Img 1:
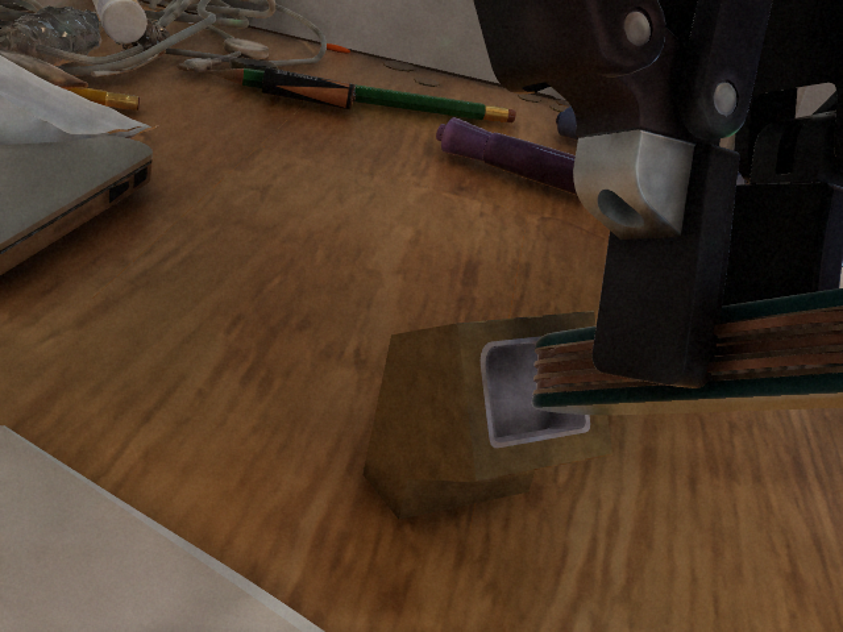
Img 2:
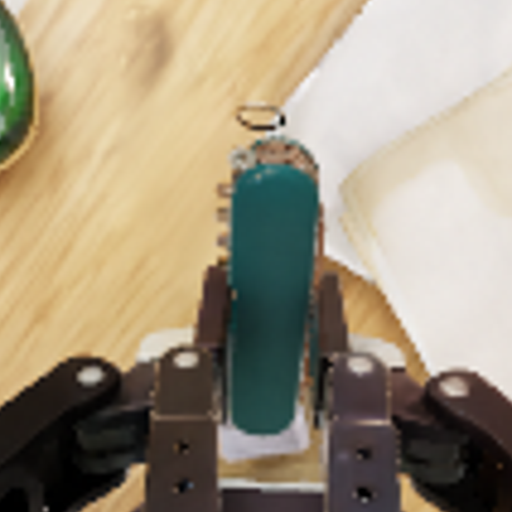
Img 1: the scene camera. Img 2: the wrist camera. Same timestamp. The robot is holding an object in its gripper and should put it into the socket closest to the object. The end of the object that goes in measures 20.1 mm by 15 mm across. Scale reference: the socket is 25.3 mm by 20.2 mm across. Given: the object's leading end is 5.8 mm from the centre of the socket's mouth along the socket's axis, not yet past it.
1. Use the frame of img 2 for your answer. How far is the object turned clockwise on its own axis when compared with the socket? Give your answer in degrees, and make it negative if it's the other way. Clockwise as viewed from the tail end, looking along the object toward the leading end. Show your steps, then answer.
Across its leading end, its midline runs from [244, 419] to [279, 421]
Matched to the socket, that would run from [244, 422] to [279, 418]
So it's rolled about 12° clockwise
Answer: 12

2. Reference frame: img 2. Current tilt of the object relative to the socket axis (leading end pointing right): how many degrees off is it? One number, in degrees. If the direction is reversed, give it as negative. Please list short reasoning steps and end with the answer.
Leading end at [261, 420]
50 mm back along its center line: [267, 294]
If it were straight, that would be at [262, 294]
The difference has a component of 5.1 px right
At about 3.99 px/mm, that's 5.1 / 3.99 = 1.3 mm
Its tail end leans asin(1.3 / 50) = 1° that way, so its leading end points left
Answer: -1

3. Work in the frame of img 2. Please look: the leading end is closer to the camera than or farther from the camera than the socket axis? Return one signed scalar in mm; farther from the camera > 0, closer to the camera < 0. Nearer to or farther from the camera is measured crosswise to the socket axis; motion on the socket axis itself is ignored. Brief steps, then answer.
Img 2: leading end at [261, 420], socket at [260, 427]
Img 1: leading end at [552, 377], socket at [536, 388]
Let g be the gap along the axis, d the offset away from img 2's camera, and s the offset to the right in img 2
s ≈ 0.4 mm
In img 2 it looks 2.0 mm out along the axis: 0.62 g + 0.78 d = 2.0
In img 1 it looks -2.0 mm across the axis (down is positive): 0.99 d - 0.12 s = -2.0
Solving: g = 5.7 mm, d = -2.0 mm
Answer: -2.0

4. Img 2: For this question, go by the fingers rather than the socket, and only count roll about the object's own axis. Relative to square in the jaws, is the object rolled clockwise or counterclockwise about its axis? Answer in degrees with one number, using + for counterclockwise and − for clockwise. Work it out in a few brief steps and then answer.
Across its leading end, its midline runs from [244, 419] to [279, 421]
Square in the fingers, that would run from [244, 420] to [279, 421]
So it's rolled about 1° clockwise
Answer: -1

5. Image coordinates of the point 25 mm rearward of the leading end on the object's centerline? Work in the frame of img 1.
[634, 370]

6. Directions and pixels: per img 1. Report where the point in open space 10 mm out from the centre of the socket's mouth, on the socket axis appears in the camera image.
[566, 386]

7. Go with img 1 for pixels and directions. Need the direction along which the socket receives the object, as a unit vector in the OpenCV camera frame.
[-0.53, 0.11, 0.84]

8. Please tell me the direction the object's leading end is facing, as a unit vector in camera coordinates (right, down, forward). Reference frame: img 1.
[-0.50, 0.11, 0.86]

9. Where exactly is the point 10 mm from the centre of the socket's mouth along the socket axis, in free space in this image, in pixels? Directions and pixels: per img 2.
[260, 406]

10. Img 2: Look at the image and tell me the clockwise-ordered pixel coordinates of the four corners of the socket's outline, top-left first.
[215, 408], [294, 397], [308, 447], [224, 460]

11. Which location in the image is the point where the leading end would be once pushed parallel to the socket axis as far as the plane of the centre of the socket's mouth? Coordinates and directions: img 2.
[261, 432]

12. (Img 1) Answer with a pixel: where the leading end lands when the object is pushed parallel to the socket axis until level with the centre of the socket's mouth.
[535, 379]
